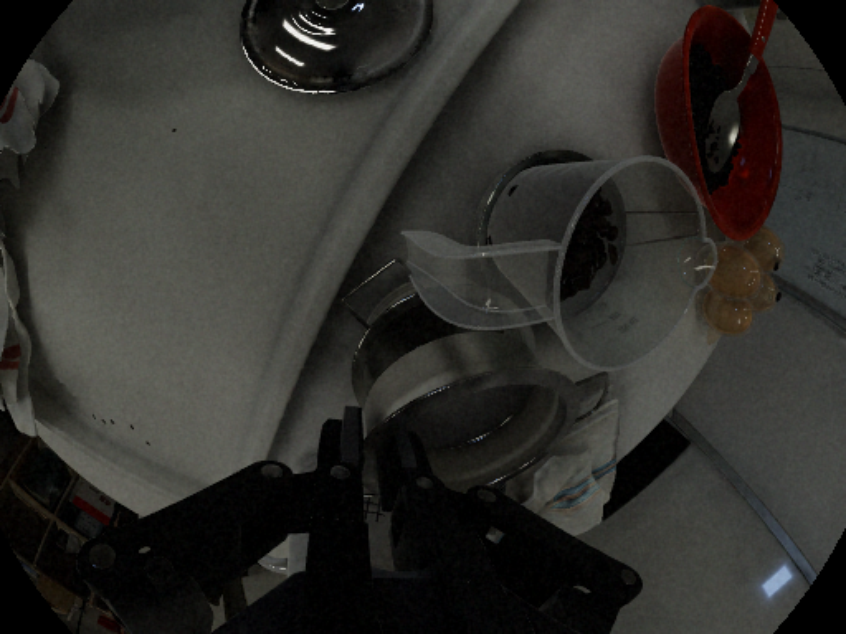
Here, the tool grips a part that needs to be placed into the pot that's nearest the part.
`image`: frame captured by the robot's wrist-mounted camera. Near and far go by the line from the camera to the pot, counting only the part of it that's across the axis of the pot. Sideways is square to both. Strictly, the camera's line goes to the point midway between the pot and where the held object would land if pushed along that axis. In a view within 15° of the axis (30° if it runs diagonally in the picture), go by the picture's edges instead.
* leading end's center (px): [454, 400]
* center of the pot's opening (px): [449, 375]
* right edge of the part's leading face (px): [535, 365]
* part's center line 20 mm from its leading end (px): [468, 434]
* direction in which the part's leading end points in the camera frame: [-0.22, -0.58, 0.78]
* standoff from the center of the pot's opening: 17 mm
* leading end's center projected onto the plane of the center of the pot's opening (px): [445, 378]
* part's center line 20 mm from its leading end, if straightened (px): [466, 429]
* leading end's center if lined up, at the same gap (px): [458, 397]

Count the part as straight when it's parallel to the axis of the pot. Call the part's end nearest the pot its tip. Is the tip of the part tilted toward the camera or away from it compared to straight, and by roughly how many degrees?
Toward the camera, 11°

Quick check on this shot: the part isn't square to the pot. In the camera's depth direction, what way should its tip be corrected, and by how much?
Away from the camera, 11°

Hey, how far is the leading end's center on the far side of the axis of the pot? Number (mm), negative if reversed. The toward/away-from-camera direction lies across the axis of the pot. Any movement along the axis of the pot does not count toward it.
+1
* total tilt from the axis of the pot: 11 degrees
